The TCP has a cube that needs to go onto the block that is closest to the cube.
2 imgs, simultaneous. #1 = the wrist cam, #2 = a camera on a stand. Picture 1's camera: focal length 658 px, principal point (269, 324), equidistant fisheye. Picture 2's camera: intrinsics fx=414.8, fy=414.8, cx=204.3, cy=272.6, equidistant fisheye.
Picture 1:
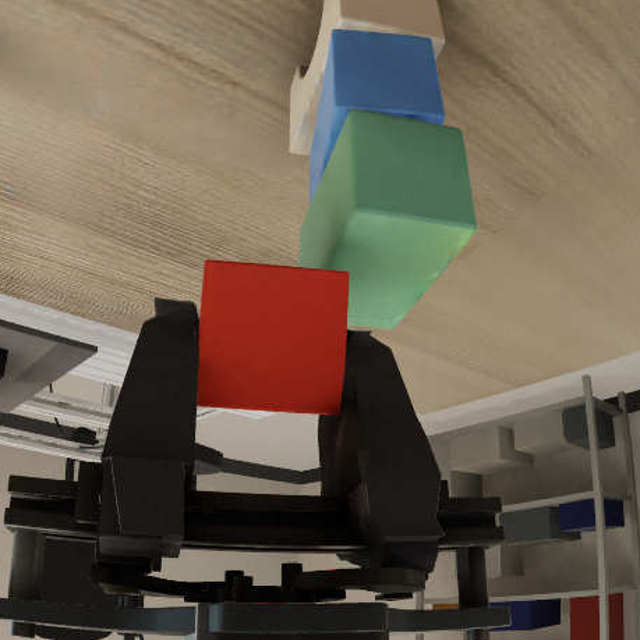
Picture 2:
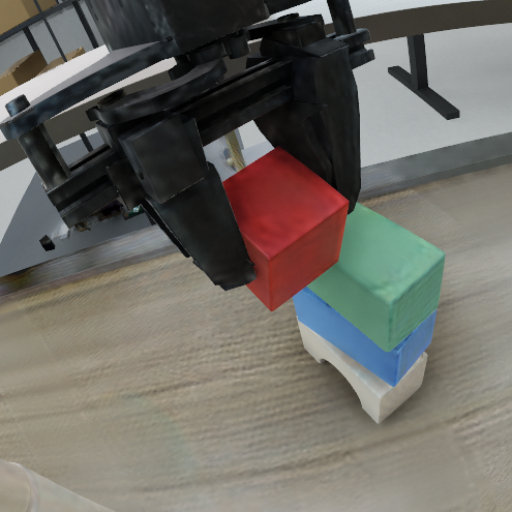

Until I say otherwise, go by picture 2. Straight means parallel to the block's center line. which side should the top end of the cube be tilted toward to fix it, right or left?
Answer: left

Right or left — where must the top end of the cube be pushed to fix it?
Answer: It must be pushed to the left.

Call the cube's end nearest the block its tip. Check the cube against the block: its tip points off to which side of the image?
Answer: Left

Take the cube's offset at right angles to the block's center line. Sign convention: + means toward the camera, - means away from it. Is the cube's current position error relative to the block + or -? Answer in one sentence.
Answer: The error is +.

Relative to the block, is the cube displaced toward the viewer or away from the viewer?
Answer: Toward the viewer

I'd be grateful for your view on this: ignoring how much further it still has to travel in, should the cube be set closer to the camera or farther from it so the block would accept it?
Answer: farther

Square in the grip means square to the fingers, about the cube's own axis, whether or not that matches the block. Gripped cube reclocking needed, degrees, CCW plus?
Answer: -2°

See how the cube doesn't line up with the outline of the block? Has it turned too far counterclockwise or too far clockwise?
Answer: counterclockwise

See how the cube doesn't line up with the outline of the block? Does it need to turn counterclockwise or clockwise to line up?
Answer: clockwise

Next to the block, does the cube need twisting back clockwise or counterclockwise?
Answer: clockwise

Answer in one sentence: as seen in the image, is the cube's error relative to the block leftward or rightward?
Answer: Its error is leftward.

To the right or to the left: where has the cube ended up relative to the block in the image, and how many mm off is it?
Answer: To the left, 28 mm

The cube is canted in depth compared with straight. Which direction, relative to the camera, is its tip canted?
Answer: Away from the camera

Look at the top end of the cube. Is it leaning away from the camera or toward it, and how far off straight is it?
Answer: Toward the camera, 13 degrees

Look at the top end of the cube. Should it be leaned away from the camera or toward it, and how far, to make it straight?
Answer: Away from the camera, 13 degrees
